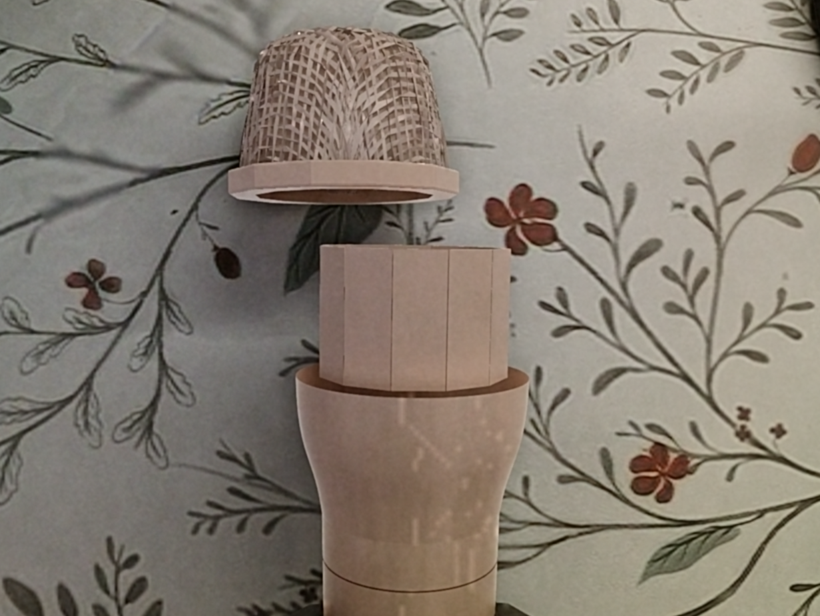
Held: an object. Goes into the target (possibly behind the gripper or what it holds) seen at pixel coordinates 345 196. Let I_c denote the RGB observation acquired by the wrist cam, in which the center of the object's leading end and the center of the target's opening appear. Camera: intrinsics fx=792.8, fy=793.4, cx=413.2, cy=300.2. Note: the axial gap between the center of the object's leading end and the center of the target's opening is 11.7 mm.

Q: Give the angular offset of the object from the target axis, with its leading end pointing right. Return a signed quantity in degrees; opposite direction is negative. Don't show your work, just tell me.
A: 1
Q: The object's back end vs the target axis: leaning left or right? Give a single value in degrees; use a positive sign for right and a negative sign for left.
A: -1
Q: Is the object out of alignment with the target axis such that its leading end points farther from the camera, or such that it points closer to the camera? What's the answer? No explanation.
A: closer
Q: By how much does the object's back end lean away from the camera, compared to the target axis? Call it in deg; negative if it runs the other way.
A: 2
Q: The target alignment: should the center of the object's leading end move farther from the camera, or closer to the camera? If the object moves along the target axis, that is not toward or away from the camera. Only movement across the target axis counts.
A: farther
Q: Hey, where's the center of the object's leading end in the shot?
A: (414, 246)
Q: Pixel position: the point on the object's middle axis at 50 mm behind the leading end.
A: (410, 498)
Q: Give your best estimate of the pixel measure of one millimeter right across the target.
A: 4.5
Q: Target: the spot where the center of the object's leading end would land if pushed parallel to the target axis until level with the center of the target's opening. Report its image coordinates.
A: (414, 185)
